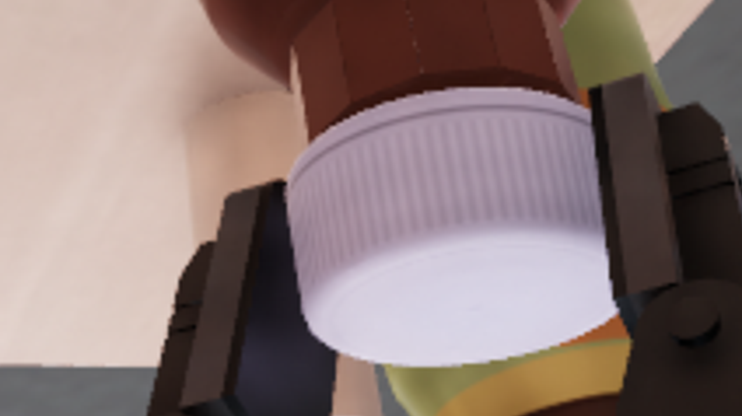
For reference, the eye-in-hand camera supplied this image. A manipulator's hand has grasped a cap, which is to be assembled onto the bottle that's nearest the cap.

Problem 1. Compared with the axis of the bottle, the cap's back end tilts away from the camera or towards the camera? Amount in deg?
away, 2.5 deg
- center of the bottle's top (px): x=445, y=149

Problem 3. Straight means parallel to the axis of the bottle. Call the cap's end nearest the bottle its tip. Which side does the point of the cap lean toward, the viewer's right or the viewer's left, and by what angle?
The viewer's right, 3.6°

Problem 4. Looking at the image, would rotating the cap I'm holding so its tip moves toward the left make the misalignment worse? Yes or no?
No
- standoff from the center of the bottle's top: 2 mm
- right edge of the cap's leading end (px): x=615, y=140
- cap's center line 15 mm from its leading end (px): x=467, y=278
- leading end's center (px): x=450, y=166
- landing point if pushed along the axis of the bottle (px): x=447, y=149
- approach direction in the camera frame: [-0.16, -0.79, 0.59]
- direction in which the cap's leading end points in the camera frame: [-0.11, -0.83, 0.55]
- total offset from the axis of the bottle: 0 mm
